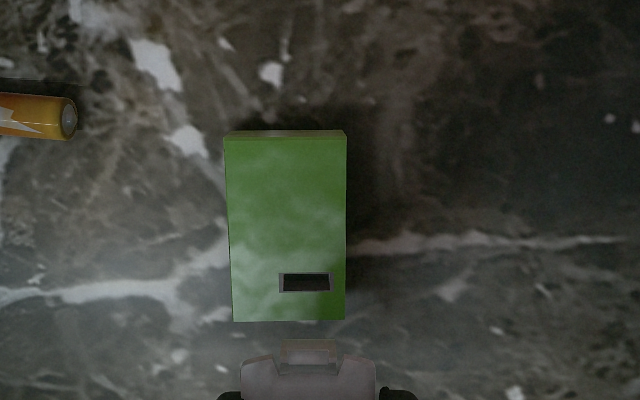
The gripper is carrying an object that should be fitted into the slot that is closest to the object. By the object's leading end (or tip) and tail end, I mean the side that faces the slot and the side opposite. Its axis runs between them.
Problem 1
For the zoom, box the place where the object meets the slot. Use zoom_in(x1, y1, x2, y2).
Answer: zoom_in(230, 240, 380, 390)
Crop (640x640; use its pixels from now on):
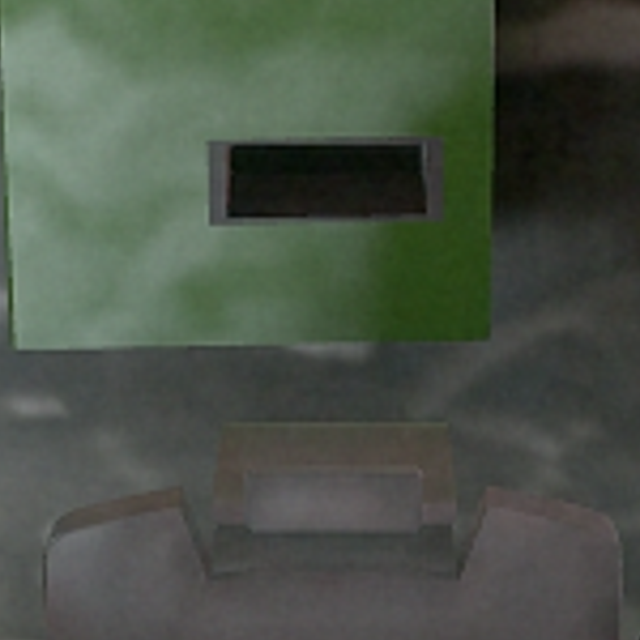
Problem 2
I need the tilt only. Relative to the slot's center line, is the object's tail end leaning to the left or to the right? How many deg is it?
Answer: left, 1°
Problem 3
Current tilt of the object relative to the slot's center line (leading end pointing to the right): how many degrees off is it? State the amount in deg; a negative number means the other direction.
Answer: 1
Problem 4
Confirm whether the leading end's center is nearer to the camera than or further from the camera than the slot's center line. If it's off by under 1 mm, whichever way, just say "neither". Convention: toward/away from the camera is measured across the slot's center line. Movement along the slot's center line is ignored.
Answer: further
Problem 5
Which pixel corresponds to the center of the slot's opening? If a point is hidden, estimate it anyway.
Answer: (326, 180)
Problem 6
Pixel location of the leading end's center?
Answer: (335, 434)
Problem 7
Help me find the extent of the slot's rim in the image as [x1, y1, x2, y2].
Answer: [225, 142, 426, 218]
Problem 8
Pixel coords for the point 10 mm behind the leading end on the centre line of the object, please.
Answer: (333, 552)
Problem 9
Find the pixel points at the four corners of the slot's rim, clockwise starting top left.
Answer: (225, 146), (426, 142), (426, 215), (226, 218)
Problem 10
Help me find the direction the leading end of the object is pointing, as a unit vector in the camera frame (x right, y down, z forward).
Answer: [-0.02, -0.23, 0.97]
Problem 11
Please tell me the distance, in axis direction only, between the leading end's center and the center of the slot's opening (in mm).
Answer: 23 mm
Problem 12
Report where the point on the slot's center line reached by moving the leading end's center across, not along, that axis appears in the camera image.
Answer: (328, 379)
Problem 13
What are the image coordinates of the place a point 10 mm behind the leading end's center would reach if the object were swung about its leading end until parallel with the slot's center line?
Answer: (337, 555)
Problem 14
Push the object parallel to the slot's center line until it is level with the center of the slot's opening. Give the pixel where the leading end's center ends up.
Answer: (331, 226)
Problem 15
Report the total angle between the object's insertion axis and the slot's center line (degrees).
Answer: 1°
